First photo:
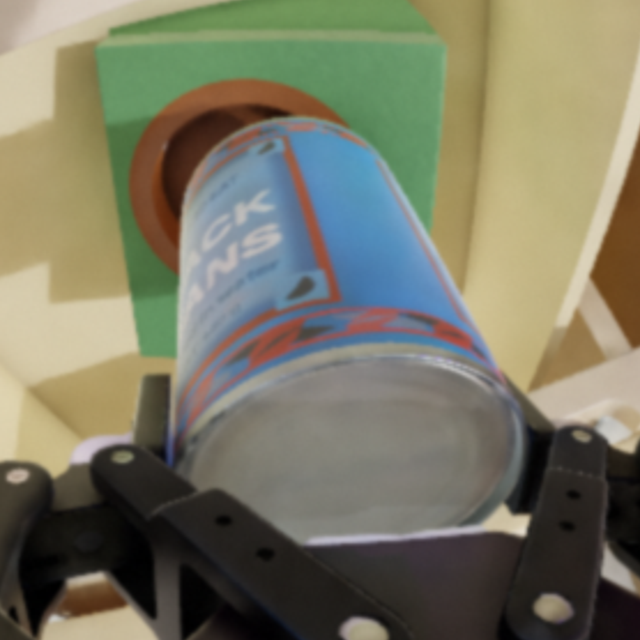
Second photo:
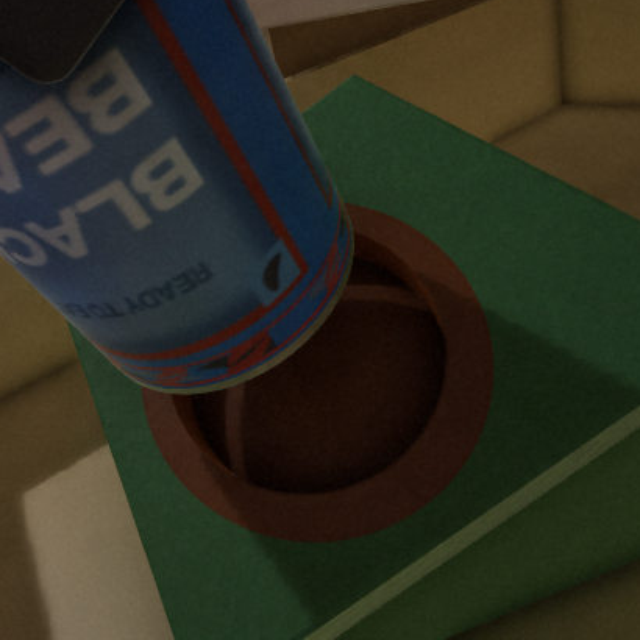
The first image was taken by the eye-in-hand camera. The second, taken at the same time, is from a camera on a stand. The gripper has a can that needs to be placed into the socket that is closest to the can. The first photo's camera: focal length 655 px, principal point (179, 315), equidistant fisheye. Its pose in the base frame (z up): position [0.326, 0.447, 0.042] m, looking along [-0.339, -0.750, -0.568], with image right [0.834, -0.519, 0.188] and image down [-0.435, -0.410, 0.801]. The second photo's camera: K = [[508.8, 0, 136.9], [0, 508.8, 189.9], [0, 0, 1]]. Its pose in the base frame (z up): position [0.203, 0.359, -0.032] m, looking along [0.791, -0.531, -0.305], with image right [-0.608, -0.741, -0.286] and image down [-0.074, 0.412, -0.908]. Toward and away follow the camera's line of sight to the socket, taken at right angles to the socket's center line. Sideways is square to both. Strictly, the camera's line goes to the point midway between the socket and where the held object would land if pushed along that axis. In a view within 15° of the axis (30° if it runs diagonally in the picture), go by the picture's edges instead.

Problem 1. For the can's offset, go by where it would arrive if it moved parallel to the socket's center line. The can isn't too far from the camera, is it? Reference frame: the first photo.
No, it isn't.
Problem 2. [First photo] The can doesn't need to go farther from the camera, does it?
Yes, it does.
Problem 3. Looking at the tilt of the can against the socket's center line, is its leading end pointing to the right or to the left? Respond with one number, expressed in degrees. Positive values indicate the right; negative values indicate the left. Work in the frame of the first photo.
-10
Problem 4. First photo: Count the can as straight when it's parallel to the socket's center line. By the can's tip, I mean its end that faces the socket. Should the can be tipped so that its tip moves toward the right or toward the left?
Its tip should move toward the right.
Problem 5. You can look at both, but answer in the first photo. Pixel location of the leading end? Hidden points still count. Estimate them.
(291, 218)
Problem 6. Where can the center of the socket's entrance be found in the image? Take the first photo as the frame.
(249, 199)
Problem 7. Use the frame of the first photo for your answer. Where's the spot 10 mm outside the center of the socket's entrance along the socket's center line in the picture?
(246, 211)
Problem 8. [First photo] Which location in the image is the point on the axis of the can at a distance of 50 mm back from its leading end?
(313, 307)
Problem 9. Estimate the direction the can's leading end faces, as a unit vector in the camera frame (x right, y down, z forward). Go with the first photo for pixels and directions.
[0.02, -0.61, 0.79]
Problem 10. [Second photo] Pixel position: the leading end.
(214, 266)
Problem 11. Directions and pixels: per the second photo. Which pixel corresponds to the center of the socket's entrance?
(287, 338)
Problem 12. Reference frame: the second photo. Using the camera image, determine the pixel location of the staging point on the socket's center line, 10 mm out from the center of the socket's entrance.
(275, 322)
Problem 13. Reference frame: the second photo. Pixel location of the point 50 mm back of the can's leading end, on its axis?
(114, 127)
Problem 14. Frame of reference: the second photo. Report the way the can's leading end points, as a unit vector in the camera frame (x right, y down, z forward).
[0.53, 0.70, 0.48]
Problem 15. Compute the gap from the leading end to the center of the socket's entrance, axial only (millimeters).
22.5 mm
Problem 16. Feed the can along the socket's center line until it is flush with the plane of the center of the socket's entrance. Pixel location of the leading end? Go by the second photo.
(244, 304)
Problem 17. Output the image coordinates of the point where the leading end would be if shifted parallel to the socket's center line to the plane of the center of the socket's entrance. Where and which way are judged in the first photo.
(294, 190)
